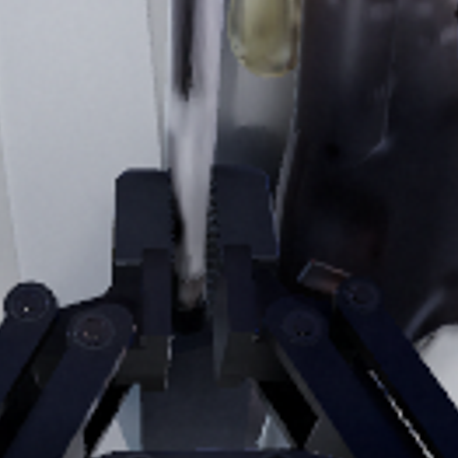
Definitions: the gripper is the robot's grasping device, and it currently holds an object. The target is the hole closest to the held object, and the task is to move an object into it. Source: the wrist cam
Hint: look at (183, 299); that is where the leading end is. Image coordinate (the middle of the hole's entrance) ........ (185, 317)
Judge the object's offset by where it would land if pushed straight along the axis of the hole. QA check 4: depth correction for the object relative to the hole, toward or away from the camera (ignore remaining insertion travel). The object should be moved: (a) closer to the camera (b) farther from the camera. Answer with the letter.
b
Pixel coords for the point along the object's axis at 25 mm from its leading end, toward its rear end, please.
(188, 185)
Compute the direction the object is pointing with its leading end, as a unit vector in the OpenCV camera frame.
[-0.02, 0.79, 0.61]
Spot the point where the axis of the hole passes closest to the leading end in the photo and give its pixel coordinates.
(186, 288)
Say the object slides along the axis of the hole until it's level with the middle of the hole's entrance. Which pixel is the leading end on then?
(182, 329)
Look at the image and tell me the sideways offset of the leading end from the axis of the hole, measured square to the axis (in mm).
3.0 mm
